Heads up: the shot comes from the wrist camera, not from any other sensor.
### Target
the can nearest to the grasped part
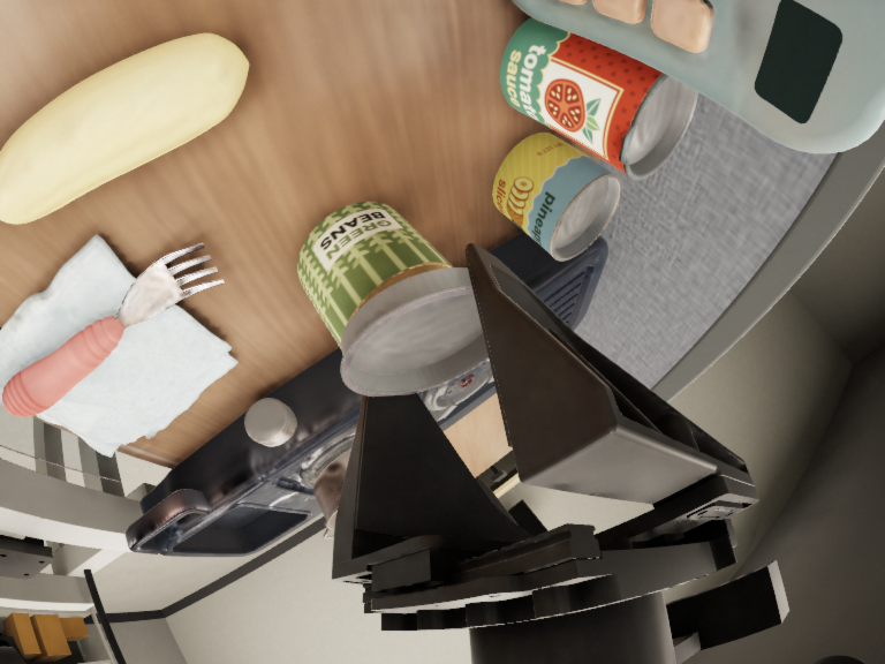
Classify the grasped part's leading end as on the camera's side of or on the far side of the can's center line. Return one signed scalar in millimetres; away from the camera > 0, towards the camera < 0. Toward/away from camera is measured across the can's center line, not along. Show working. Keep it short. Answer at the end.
Leading end at (423, 325), can at (405, 318)
Gap along the axis ≈ 26.1 mm
Pushed straight in, it lands at (385, 279)
Its miss has a component of 42.8 px towards the camera
Scale that way ≈ 1.35 px/mm
Offset = 42.8 / 1.35 = 31.7 mm
Final answer: -31.7

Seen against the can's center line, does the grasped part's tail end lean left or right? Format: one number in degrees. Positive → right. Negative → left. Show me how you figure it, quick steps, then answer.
Leading end at (423, 325)
10 mm back along its center line: (433, 349)
If it were straight, that would be at (440, 345)
The difference has a component of 7.2 px left
At about 2.99 px/mm, that's 7.2 / 2.99 = 2.4 mm
Its tail end leans asin(2.4 / 10) = 14° that way, so its leading end points right
Final answer: -14

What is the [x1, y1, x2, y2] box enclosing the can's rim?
[345, 264, 458, 365]

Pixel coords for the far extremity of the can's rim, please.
(424, 342)

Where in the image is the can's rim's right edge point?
(457, 277)

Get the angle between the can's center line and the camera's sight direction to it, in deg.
59

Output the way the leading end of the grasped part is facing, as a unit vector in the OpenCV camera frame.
[-0.36, -0.81, 0.46]
